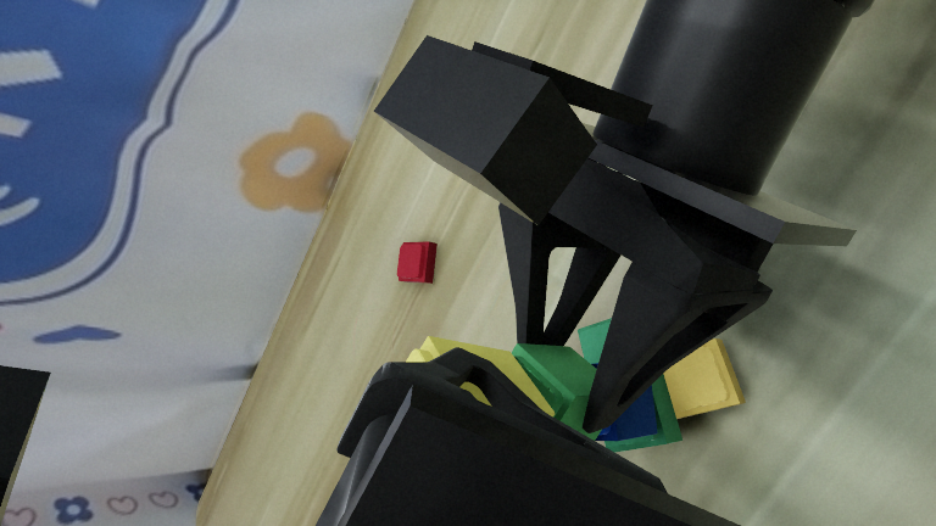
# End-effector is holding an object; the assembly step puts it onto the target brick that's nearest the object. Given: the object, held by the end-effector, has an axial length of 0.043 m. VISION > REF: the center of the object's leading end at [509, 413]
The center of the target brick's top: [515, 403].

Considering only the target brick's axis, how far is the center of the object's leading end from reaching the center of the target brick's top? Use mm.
3.5 mm
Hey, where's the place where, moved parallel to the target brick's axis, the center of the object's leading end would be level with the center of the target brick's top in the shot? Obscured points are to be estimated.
[515, 412]
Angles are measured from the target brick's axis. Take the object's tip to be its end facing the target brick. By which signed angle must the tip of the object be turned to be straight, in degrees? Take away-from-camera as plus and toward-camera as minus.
+7°
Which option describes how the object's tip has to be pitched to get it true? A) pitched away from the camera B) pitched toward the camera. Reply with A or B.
A
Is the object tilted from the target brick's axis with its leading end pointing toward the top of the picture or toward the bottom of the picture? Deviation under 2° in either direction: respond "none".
down
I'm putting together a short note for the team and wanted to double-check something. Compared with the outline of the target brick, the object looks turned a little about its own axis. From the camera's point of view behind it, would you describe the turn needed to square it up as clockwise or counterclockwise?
Counterclockwise
